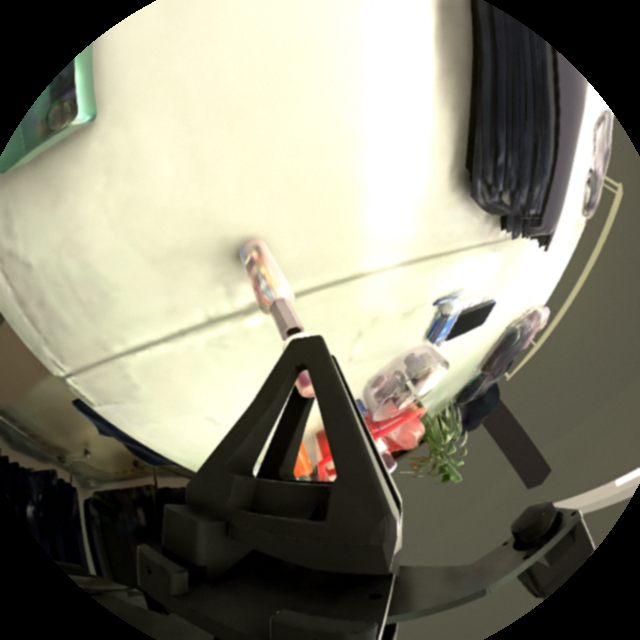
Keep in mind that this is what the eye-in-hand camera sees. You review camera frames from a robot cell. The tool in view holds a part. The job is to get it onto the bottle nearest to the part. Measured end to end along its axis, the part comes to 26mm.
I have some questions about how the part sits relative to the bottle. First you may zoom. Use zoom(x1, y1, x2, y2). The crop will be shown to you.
zoom(230, 280, 330, 380)
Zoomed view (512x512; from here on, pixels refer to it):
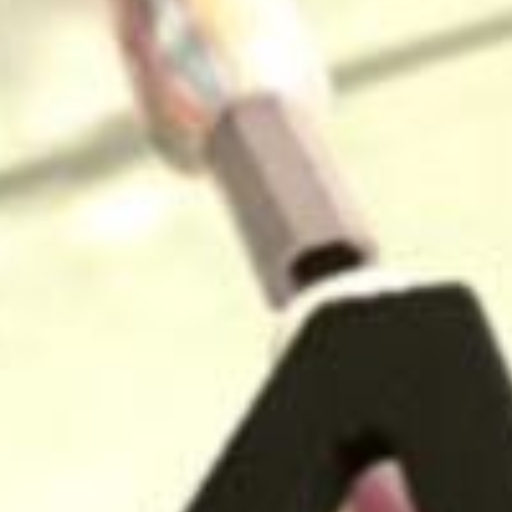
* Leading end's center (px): (348,326)
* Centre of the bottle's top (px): (323,276)
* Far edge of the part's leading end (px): (371,372)
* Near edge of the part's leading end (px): (322,275)
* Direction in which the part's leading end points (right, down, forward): [-0.39, -0.66, 0.64]
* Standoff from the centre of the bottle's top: 10 mm
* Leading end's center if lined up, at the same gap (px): (356,344)
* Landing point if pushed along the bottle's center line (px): (314,258)

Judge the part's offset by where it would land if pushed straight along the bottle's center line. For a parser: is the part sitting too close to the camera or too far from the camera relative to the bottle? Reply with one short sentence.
It is too close to the camera.
